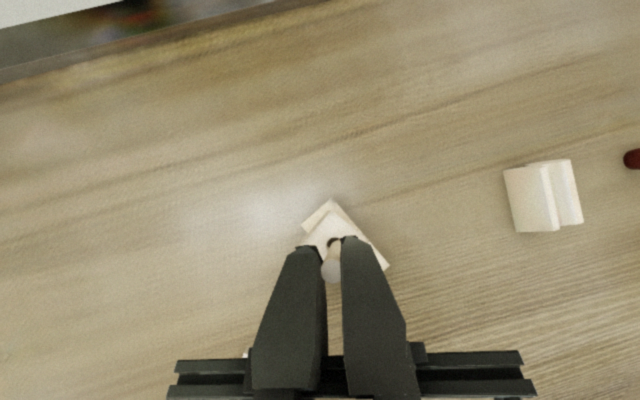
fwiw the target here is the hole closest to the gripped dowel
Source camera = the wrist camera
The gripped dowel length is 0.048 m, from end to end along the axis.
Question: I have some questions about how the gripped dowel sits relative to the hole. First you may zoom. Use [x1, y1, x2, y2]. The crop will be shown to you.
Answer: [290, 200, 390, 300]
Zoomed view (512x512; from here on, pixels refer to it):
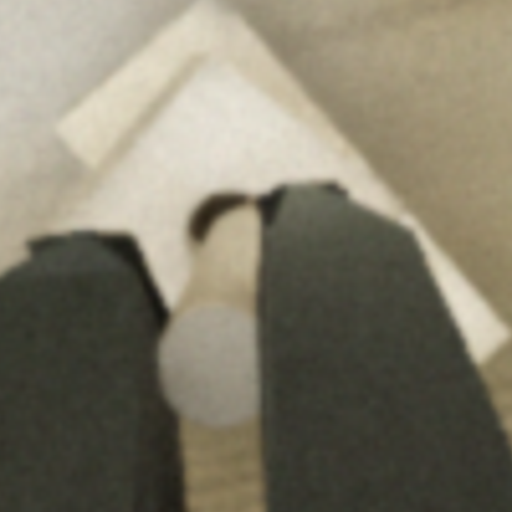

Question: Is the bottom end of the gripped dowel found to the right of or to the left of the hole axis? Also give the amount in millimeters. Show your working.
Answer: Leading end at (248, 248), hole at (229, 233)
Gap along the axis ≈ 4.0 mm
Pushed straight in, it lands at (244, 242)
Its miss has a component of 14.5 px to the right
Scale that way ≈ 8.79 px/mm
Offset = 14.5 / 8.79 = 1.6 mm
Final answer: 1.6 mm right

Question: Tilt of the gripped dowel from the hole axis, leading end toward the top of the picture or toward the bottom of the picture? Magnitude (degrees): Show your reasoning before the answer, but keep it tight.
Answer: Leading end at (248, 248)
30 mm back along its center line: (230, 311)
If it were straight, that would be at (284, 307)
The difference has a component of 5.0 px toward the bottom of the picture
At about 11.51 px/mm, that's 5.0 / 11.51 = 0.4 mm
Its back end leans asin(0.4 / 30) = 1° that way, so its leading end points toward the top of the picture
Final answer: 1 degree up

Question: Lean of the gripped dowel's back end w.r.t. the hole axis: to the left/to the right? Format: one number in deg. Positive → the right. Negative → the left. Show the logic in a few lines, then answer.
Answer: Leading end at (248, 248)
30 mm back along its center line: (230, 311)
If it were straight, that would be at (284, 307)
The difference has a component of 52.6 px to the left
At about 11.42 px/mm, that's 52.6 / 11.42 = 4.6 mm
Its back end leans asin(4.6 / 30) = 9° that way, so its leading end points to the right
Final answer: -9

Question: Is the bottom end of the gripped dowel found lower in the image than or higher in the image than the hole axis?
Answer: lower

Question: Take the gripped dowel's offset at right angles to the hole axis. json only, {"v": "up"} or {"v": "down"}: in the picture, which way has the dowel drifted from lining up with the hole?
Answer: {"v": "down"}

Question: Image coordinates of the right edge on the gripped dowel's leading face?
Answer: (290, 249)

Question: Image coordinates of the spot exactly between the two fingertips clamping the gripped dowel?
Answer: (213, 253)

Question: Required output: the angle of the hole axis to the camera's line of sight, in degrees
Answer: 10
